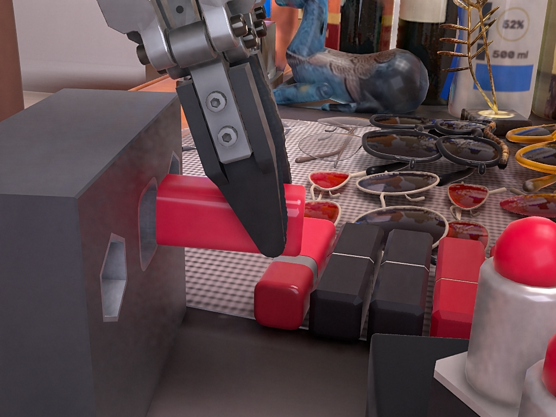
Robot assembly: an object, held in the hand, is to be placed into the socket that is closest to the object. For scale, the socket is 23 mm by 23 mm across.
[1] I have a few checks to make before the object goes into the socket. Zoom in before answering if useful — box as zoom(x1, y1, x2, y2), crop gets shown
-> zoom(60, 80, 310, 330)
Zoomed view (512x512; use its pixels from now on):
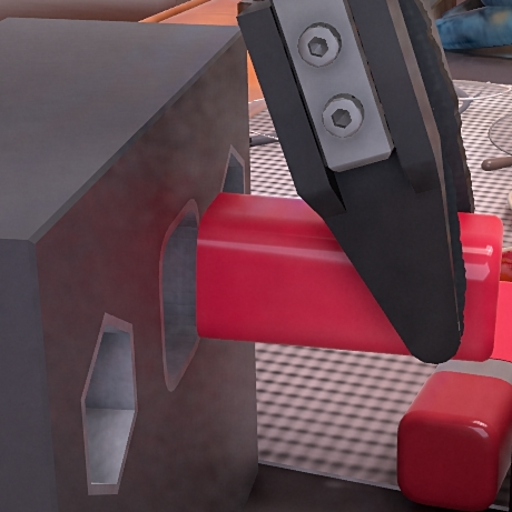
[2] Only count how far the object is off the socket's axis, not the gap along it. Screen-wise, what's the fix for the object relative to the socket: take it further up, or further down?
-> Take it further down on the screen.
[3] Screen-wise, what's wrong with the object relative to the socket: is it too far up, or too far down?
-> It's too far up on the screen.
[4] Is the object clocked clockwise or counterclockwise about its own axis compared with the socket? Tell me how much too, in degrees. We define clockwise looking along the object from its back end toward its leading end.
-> 1.5° clockwise
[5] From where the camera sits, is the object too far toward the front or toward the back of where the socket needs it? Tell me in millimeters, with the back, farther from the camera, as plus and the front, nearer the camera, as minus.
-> +7.2 mm
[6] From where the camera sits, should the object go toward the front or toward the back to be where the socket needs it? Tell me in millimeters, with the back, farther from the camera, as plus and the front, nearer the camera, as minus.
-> -7.2 mm
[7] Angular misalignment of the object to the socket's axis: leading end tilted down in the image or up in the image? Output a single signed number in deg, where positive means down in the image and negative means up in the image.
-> -2.3
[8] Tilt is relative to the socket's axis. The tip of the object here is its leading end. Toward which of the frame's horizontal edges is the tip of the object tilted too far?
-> Toward the top edge
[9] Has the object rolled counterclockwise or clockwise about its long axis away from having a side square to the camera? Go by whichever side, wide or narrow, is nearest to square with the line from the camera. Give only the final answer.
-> counterclockwise
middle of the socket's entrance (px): (182, 293)
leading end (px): (211, 263)
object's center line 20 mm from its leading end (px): (335, 274)
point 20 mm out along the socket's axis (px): (311, 299)
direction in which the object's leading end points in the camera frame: [-1.00, -0.09, 0.04]
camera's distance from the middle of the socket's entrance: 21.6 cm
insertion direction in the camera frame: [-1.00, -0.04, 0.05]
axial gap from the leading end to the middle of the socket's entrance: 2.7 mm
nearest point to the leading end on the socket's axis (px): (199, 294)
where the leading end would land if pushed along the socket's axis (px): (194, 262)
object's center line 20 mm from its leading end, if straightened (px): (335, 269)
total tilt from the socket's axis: 2.4°
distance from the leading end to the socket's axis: 8.7 mm
